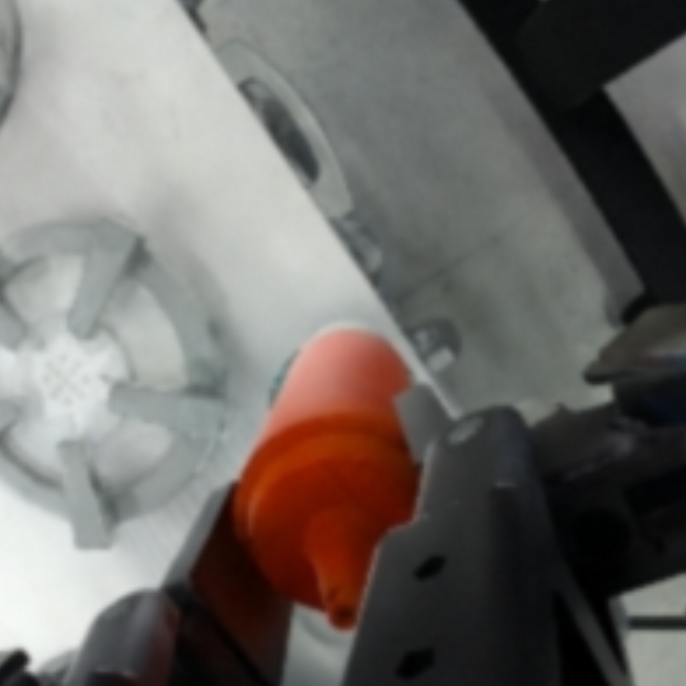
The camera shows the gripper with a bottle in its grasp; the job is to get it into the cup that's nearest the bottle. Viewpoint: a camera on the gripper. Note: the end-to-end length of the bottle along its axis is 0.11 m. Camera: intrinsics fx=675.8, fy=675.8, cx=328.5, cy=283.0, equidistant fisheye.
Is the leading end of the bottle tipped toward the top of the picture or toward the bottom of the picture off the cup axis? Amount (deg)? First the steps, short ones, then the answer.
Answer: Leading end at (348, 389)
50 mm back along its center line: (346, 448)
If it were straight, that would be at (343, 443)
The difference has a component of 5.5 px toward the bottom of the picture
At about 4.63 px/mm, that's 5.5 / 4.63 = 1.2 mm
Its rear end leans asin(1.2 / 50) = 1° that way, so its leading end points toward the top of the picture
=> 1° up

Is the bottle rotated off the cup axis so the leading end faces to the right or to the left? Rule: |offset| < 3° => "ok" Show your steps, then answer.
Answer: Leading end at (348, 389)
50 mm back along its center line: (346, 448)
If it were straight, that would be at (343, 443)
The difference has a component of 3.0 px to the right
At about 4.91 px/mm, that's 3.0 / 4.91 = 0.6 mm
Its rear end leans asin(0.6 / 50) = 1° that way, so its leading end points to the left
=> ok

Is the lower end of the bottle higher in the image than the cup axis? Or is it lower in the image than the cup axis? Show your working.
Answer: Leading end at (348, 389), cup at (345, 412)
Gap along the axis ≈ 15.7 mm
Pushed straight in, it lands at (349, 377)
Its miss has a component of 35.3 px toward the top of the picture
Scale that way ≈ 3.23 px/mm
Offset = 35.3 / 3.23 = 10.9 mm
=> higher

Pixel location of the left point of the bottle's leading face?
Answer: (287, 388)

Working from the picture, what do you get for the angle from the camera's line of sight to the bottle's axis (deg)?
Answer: 14

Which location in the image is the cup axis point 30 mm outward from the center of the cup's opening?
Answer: (342, 442)

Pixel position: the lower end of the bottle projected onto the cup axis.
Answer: (343, 427)
